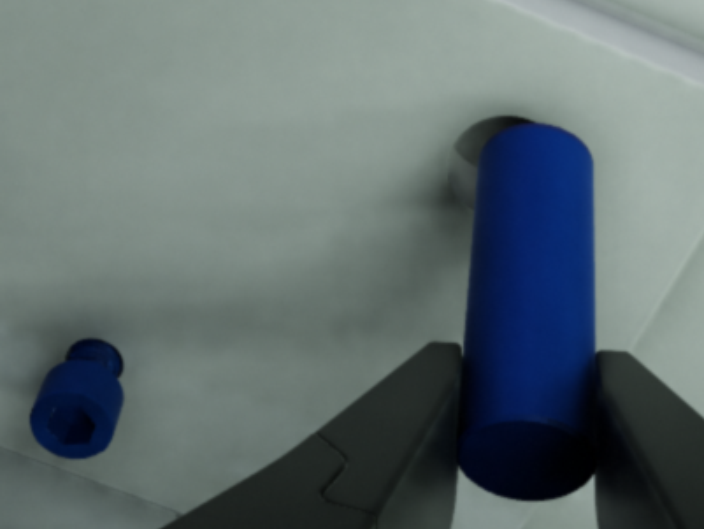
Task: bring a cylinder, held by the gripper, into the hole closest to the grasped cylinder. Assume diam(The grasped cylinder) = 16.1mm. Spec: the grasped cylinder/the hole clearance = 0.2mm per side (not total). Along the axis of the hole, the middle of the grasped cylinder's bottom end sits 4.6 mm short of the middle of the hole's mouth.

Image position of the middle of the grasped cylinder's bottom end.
[535, 163]
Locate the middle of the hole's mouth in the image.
[505, 168]
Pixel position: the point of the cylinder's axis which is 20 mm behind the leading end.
[532, 270]
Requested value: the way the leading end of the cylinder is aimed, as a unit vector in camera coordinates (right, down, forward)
[0.13, -0.61, 0.78]
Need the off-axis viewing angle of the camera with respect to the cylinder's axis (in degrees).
43
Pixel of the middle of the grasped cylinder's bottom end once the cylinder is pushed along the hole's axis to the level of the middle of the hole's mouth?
[533, 147]
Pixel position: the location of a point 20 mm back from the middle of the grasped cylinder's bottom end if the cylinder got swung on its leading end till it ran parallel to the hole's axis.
[545, 240]
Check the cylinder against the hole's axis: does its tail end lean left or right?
left
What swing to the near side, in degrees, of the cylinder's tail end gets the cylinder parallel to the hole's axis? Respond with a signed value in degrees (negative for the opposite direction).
14
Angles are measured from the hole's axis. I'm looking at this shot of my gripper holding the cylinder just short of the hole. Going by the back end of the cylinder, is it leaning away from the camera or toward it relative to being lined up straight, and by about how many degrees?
Away from the camera, 14°
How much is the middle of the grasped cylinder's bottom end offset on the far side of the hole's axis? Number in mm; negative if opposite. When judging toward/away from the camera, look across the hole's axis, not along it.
-3.0
